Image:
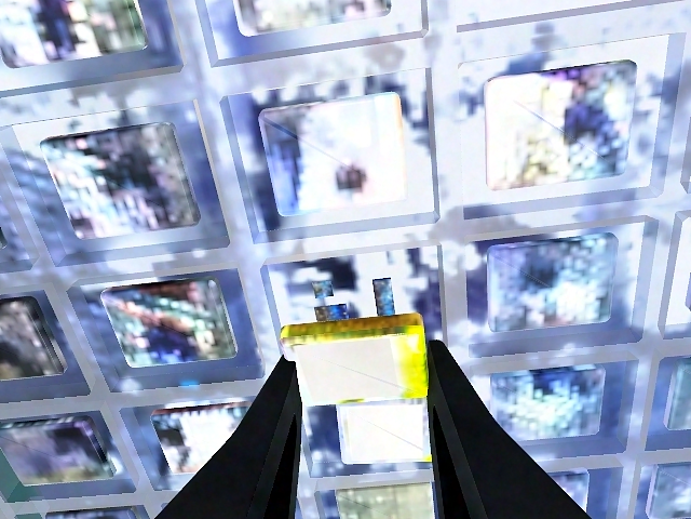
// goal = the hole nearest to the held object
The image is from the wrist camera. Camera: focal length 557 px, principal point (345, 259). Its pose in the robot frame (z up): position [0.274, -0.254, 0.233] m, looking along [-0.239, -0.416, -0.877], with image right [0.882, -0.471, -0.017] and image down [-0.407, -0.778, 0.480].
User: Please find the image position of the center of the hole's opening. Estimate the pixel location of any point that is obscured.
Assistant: (358, 315)
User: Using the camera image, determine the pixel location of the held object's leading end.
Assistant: (358, 353)
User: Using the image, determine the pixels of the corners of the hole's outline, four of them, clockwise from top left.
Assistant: (258, 265), (442, 244), (449, 360), (285, 376)
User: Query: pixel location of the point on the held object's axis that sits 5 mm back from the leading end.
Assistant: (358, 370)
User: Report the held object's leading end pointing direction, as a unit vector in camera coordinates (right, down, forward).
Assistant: [0.02, -0.66, 0.75]
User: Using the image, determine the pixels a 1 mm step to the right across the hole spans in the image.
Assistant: 3.8
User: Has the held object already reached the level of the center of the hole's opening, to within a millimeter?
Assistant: no
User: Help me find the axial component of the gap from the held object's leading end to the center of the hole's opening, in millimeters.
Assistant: 16.5 mm
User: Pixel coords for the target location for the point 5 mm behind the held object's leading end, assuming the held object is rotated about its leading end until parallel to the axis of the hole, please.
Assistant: (358, 366)
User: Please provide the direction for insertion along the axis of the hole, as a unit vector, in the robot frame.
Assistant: [0.00, 0.00, -1.00]
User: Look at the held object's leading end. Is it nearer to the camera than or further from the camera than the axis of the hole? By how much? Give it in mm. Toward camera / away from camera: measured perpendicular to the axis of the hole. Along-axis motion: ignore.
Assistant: nearer, 0.2 mm
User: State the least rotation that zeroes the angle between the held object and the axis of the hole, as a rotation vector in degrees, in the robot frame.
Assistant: [-11, 6, 0]
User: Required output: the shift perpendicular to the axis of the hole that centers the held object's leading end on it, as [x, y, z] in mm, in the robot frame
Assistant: [0.0, -0.2, 0.0]
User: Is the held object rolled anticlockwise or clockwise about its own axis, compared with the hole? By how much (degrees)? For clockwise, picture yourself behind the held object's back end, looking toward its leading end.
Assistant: anticlockwise, 1°
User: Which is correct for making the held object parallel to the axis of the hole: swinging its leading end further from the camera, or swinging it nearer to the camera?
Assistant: further
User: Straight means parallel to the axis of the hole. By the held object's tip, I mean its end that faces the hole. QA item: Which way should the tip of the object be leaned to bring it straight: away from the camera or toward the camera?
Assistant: The tip should be leaned 13° away from the camera.
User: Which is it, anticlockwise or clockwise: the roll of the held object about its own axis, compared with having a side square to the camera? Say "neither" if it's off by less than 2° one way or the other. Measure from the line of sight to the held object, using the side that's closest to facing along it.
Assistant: anticlockwise
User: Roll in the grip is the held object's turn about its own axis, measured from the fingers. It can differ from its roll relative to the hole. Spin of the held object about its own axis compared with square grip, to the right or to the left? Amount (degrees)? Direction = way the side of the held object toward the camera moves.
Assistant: left, 7°
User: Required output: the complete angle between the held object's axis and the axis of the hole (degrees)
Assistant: 13°
